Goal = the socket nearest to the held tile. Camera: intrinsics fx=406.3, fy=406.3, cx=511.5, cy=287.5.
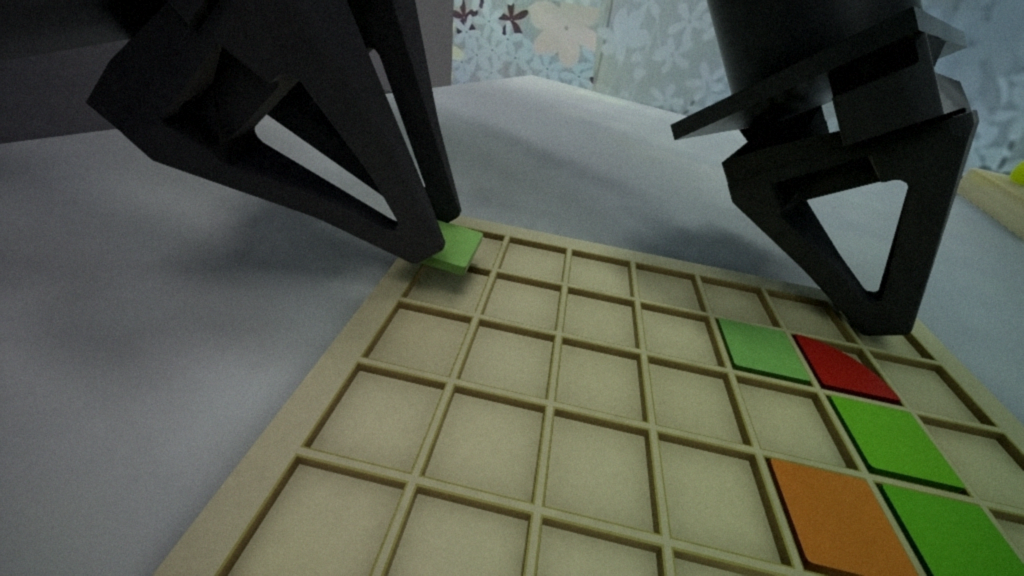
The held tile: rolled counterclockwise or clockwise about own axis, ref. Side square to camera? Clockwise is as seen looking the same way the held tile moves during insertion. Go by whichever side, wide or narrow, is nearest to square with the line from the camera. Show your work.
Across its lower end, its midline runs from [408, 237] to [473, 257]
Square to the camera, that would run from [406, 242] to [474, 253]
So it's rolled about 14° clockwise
Final answer: Clockwise

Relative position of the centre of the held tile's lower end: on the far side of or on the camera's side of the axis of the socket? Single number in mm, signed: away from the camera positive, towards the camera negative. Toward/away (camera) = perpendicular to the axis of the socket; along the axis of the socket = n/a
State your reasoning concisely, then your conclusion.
Lower end at [441, 247], socket at [449, 282]
Gap along the axis ≈ 11.0 mm
Pushed straight in, it lands at [440, 272]
Its miss has a component of 9.8 px away from the camera
Scale that way ≈ 1.56 px/mm
Offset = 9.8 / 1.56 = 6.3 mm
Final answer: 6.3

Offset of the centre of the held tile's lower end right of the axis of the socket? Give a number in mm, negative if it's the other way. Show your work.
Lower end at [441, 247], socket at [449, 282]
Gap along the axis ≈ 11.0 mm
Pushed straight in, it lands at [440, 272]
Its miss has a component of 9.4 px left
Scale that way ≈ 2.68 px/mm
Offset = 9.4 / 2.68 = 3.5 mm
Final answer: -3.5

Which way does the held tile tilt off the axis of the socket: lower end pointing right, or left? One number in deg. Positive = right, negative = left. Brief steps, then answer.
Lower end at [441, 247]
10 mm back along its center line: [444, 224]
If it were straight, that would be at [441, 223]
The difference has a component of 2.8 px right
At about 2.88 px/mm, that's 2.8 / 2.88 = 1.0 mm
Its tail end leans asin(1.0 / 10) = 6° that way, so its lower end points left
Final answer: -6
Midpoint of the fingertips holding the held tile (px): [439, 237]
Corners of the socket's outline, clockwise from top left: [428, 257], [491, 270], [474, 312], [402, 296]
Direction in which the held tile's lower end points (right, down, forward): [-0.23, 0.76, 0.60]
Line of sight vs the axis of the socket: 53°
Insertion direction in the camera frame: [-0.13, 0.79, 0.60]
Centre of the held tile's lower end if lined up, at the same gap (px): [450, 257]
